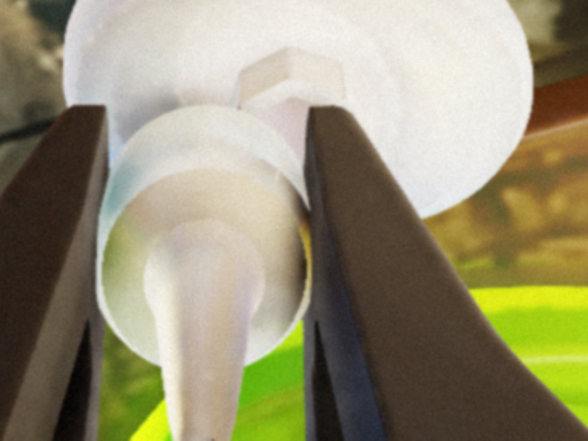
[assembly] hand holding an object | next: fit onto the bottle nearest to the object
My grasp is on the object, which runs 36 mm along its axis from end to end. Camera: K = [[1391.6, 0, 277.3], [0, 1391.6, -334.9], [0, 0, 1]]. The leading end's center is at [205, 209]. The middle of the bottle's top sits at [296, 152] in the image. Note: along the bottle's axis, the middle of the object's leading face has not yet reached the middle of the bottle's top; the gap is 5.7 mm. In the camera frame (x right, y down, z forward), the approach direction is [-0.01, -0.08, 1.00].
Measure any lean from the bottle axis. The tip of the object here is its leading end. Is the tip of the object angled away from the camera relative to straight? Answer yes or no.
yes

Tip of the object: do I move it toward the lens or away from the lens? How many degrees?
Toward the lens, 5°

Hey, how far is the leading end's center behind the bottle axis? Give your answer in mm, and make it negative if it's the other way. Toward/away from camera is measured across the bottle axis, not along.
+2.3

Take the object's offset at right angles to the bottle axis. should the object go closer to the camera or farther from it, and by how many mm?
closer to the camera, 2.3 mm

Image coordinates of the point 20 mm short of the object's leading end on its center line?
[203, 326]

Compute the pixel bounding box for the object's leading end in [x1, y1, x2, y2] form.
[101, 105, 309, 314]

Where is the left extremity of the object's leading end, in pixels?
[100, 209]

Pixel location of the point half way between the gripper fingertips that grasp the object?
[207, 167]

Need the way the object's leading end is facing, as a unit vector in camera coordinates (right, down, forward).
[-0.04, 0.02, 1.00]

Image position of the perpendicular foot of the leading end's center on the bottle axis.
[298, 182]

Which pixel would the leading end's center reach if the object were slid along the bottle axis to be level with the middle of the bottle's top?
[208, 177]

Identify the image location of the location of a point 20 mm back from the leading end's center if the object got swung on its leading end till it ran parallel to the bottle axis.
[192, 355]
